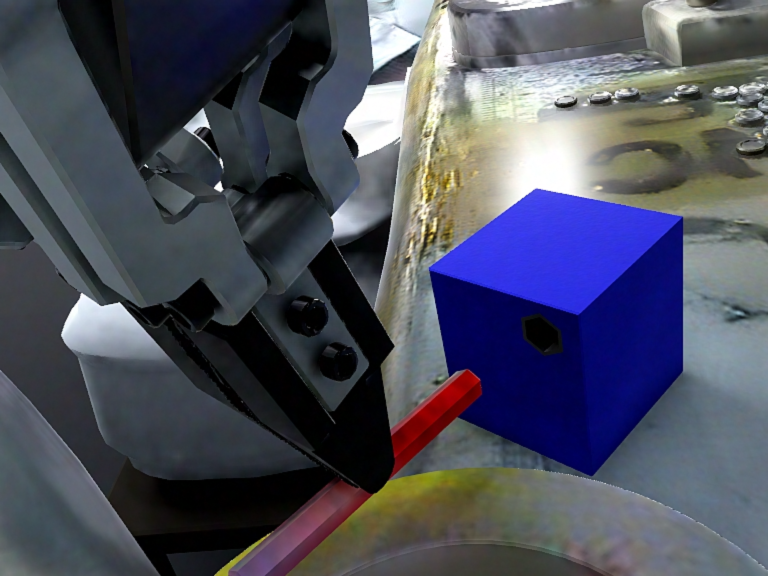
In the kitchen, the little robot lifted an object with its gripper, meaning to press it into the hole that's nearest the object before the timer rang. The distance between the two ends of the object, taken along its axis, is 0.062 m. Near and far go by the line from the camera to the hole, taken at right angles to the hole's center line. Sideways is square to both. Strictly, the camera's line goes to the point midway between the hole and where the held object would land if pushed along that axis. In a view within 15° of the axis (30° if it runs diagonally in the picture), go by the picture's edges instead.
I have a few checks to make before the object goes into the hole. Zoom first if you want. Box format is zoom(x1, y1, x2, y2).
zoom(340, 320, 560, 540)
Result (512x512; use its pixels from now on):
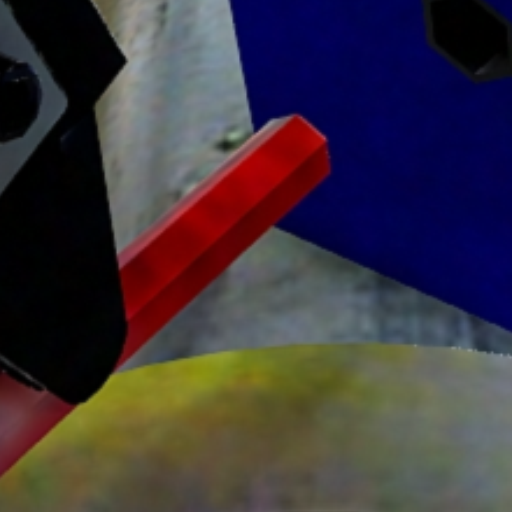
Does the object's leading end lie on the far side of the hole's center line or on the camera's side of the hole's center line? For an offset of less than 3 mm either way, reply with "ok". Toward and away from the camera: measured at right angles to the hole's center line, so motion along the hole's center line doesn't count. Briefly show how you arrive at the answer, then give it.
Leading end at [304, 142], hole at [469, 34]
Gap along the axis ≈ 15.0 mm
Pushed straight in, it lands at [403, 53]
Its miss has a component of 61.3 px away from the camera
Scale that way ≈ 6.96 px/mm
Offset = 61.3 / 6.96 = 8.8 mm
Answer: Far side
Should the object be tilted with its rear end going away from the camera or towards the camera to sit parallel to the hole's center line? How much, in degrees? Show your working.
Leading end at [304, 142]
30 mm back along its center line: [78, 345]
If it were straight, that would be at [75, 349]
The difference has a component of 4.5 px towards the camera
At about 5.43 px/mm, that's 4.5 / 5.43 = 0.8 mm
Its rear end leans asin(0.8 / 30) = 2° that way, so its leading end points away from the camera
Answer: Away, 2 deg
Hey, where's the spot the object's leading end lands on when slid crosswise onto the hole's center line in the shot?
[369, 126]
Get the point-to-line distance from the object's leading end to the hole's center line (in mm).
9.2 mm
